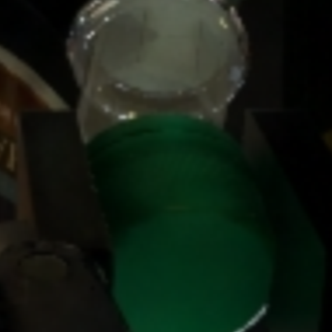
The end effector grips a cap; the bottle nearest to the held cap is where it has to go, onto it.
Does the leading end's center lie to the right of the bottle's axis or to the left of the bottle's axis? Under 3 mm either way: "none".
none
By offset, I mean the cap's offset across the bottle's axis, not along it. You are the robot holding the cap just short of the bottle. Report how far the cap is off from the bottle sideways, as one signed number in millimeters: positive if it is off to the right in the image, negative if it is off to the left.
+2 mm
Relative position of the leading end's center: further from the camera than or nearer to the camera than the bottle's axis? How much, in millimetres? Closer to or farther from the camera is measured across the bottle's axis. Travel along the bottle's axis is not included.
0 mm
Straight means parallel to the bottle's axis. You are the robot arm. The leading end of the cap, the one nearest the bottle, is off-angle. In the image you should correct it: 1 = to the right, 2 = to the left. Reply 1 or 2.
1
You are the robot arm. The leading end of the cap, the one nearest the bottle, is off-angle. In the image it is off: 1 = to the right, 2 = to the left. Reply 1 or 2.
2
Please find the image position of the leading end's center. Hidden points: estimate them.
(155, 190)
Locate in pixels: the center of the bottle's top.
(147, 123)
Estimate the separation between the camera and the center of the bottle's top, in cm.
19.0 cm
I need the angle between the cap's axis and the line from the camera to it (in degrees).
39
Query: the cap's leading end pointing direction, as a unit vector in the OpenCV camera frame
[-0.03, -0.56, 0.83]
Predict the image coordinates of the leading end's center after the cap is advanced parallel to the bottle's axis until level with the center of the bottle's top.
(163, 124)
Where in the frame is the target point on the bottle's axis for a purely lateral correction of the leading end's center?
(138, 189)
